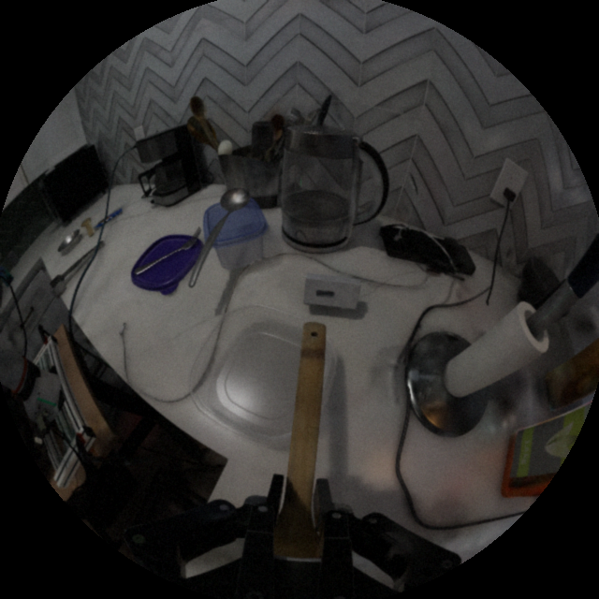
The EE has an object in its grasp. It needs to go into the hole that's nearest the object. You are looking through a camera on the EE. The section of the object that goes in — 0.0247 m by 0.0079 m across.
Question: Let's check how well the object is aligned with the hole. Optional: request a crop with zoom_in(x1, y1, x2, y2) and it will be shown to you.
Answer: zoom_in(260, 260, 410, 410)
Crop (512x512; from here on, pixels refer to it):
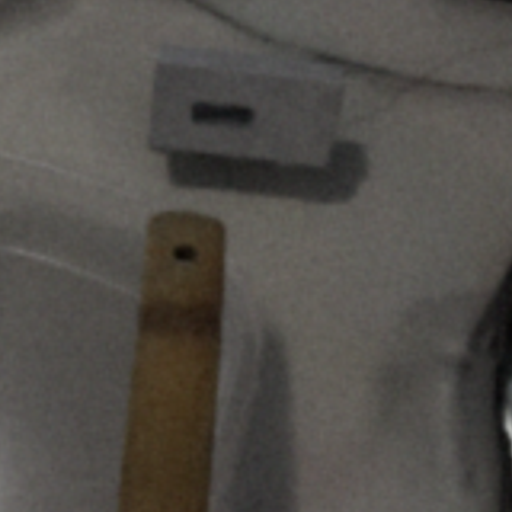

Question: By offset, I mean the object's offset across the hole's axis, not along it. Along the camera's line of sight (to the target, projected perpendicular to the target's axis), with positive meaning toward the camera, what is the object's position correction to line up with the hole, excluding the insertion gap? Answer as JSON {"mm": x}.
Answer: {"mm": -2.7}

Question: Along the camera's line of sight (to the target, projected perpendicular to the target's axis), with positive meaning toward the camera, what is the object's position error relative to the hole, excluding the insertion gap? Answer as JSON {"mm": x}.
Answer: {"mm": 2.7}

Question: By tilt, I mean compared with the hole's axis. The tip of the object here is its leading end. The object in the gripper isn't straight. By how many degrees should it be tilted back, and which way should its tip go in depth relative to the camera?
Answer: 12°, tip away from the camera

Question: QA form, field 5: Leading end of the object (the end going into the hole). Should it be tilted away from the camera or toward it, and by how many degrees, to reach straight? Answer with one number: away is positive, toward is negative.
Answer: 12°
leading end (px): [187, 217]
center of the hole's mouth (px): [222, 116]
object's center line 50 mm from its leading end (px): [176, 345]
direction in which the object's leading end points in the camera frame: [0.11, -0.64, 0.76]

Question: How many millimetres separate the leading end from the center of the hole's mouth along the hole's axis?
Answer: Can't tell exactly from this far: roughly 58 to 90 mm. A closer look would settle it.
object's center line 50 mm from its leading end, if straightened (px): [178, 320]
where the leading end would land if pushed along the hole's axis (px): [195, 109]
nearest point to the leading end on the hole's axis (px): [223, 225]
